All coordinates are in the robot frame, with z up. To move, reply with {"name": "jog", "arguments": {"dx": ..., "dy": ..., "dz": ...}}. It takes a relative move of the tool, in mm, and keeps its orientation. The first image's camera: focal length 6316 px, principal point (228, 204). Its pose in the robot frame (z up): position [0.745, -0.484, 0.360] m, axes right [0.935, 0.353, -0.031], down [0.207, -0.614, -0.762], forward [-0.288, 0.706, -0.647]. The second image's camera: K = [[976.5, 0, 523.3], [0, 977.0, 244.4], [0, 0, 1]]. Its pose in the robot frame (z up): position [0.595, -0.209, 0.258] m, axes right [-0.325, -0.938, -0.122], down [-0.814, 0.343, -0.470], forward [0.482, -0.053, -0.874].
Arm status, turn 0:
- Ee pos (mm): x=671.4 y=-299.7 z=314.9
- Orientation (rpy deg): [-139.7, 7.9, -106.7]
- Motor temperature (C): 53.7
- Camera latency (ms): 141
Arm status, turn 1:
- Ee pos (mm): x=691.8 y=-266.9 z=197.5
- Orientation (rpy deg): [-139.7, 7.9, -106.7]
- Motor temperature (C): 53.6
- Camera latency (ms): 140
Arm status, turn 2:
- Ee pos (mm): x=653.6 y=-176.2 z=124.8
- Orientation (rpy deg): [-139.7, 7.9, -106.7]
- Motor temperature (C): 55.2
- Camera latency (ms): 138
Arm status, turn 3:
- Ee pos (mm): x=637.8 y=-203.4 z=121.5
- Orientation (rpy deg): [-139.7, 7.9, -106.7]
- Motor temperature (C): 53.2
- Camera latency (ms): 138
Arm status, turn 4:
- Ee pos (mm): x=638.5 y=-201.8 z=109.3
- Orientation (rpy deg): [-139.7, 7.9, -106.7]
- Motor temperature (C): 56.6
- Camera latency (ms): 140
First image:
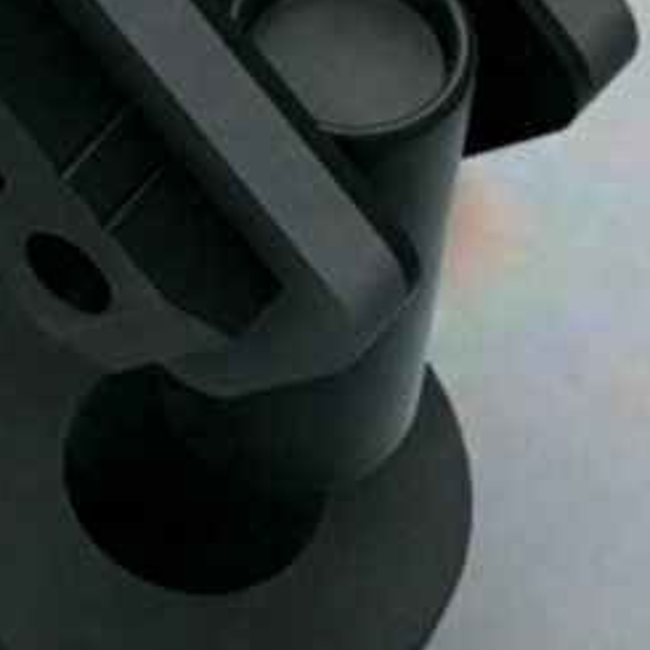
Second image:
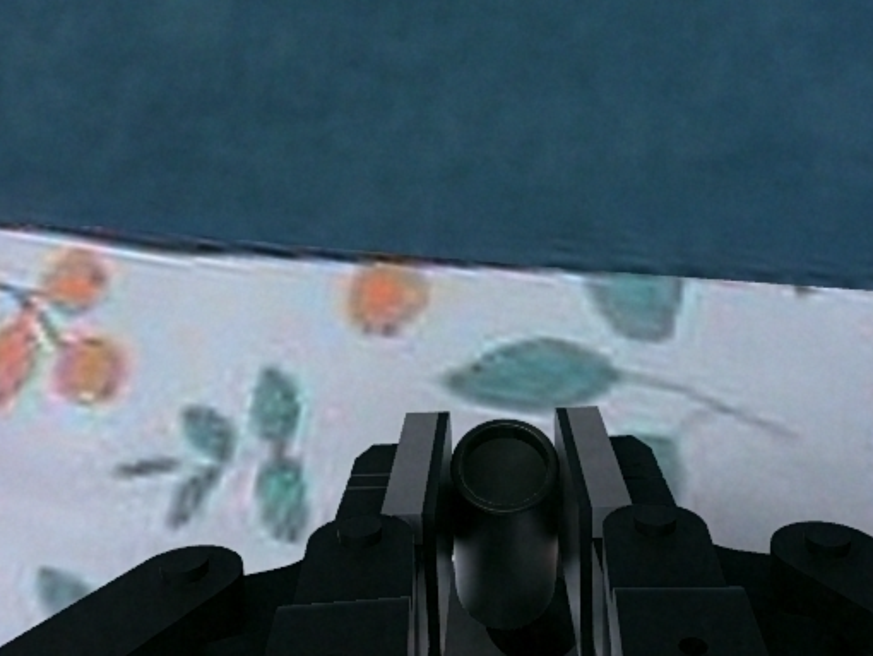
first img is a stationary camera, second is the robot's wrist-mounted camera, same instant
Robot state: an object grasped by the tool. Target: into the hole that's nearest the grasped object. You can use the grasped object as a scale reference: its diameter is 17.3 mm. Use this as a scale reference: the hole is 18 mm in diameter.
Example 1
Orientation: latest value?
[-139.7, 7.9, -106.7]
